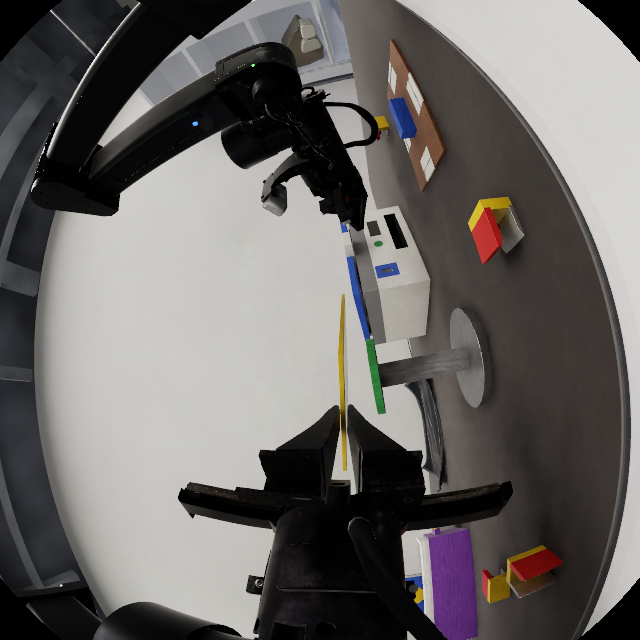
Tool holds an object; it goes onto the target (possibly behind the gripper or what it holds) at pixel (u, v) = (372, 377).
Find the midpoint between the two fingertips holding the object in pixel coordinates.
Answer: (344, 407)
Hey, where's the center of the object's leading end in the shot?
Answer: (346, 371)
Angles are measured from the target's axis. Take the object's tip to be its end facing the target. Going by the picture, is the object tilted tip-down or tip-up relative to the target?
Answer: tip-down
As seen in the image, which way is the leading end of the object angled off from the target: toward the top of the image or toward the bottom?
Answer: bottom
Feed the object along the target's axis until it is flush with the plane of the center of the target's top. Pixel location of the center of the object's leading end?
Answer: (370, 367)
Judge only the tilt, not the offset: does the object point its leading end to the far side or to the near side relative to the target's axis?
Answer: far side
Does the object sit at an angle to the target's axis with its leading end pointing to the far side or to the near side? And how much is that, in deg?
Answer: 6° to the far side
